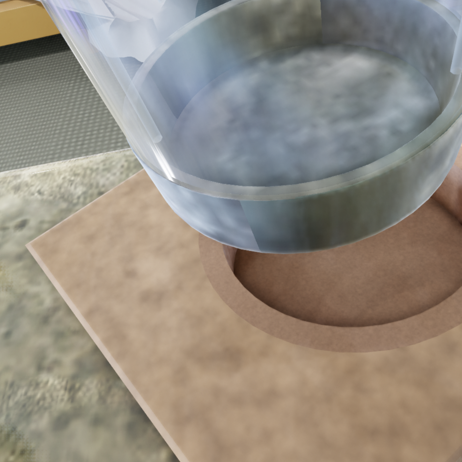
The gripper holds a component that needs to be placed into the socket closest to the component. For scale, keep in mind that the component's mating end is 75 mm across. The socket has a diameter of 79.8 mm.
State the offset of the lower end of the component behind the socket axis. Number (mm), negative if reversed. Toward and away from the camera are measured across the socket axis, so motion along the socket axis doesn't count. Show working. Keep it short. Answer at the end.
Lower end at (300, 141), socket at (346, 215)
Gap along the axis ≈ 41.6 mm
Pushed straight in, it lands at (313, 249)
Its miss has a component of 31.3 px toward the viewer
Scale that way ≈ 2.47 px/mm
Offset = 31.3 / 2.47 = 12.7 mm
Answer: -12.7
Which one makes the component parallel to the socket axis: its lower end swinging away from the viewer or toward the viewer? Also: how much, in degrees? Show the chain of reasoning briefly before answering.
If it were straight, the component would be seen about 51° from end-on
It's seen about 49° from end-on
Its tail end leans 51 - 49 = 2° toward the viewer, so its lower end points away from the viewer
Answer: 2° toward
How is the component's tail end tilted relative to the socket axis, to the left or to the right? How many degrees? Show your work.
Lower end at (300, 141)
30 mm back along its center line: (281, 29)
If it were straight, that would be at (286, 25)
The difference has a component of 4.6 px to the left
At about 5.02 px/mm, that's 4.6 / 5.02 = 0.9 mm
Its tail end leans asin(0.9 / 30) = 2° that way, so its lower end points to the right
Answer: 2° left
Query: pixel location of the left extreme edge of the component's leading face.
(164, 159)
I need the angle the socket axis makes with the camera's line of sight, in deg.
43
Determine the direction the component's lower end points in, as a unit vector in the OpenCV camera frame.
[0.23, 0.62, 0.75]
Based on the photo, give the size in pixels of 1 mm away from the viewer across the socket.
2.4
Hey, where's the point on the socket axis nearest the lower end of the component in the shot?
(341, 104)
